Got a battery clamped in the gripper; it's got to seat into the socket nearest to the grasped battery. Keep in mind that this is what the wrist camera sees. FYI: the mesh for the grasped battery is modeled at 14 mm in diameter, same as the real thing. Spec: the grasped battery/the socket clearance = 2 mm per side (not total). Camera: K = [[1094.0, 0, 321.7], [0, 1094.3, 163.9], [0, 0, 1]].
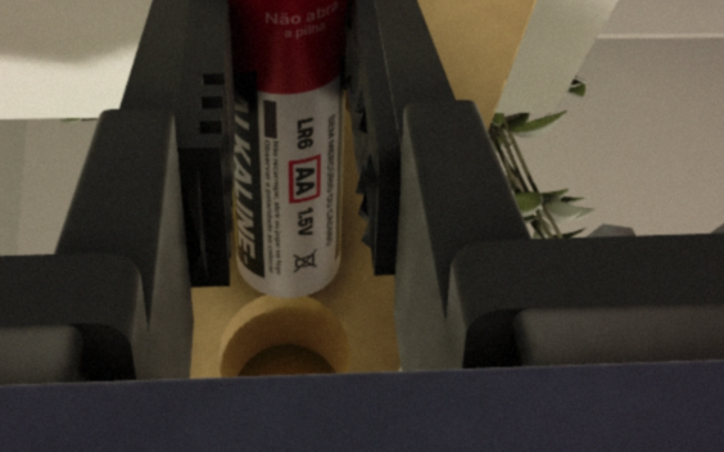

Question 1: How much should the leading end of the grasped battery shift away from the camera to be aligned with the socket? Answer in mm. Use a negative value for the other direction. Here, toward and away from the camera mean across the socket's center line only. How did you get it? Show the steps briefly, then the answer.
Leading end at (288, 262), socket at (284, 355)
Gap along the axis ≈ 5.3 mm
Pushed straight in, it lands at (289, 273)
Its miss has a component of 81.6 px further from the camera
Scale that way ≈ 7.02 px/mm
Offset = 81.6 / 7.02 = 11.6 mm
Answer: -11.6
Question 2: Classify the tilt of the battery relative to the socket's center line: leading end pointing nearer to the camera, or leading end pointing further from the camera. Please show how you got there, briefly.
If it were straight, the battery would be seen about 18° from end-on
It's seen about 43° from end-on
Its rear end leans 43 - 18 = 25° further from the camera, so its leading end points nearer to the camera
Answer: Nearer
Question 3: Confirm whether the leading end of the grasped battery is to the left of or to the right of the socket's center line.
Right
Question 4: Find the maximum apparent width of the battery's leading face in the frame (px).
103 px
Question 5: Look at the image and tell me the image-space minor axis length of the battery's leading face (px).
75 px
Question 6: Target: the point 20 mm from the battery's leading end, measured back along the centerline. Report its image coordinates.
(286, 151)
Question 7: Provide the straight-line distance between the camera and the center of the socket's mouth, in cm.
15.2 cm
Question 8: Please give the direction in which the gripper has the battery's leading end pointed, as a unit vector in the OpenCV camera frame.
[-0.01, 0.75, 0.67]
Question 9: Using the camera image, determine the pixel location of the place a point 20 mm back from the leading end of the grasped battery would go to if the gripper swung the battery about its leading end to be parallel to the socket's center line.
(286, 210)
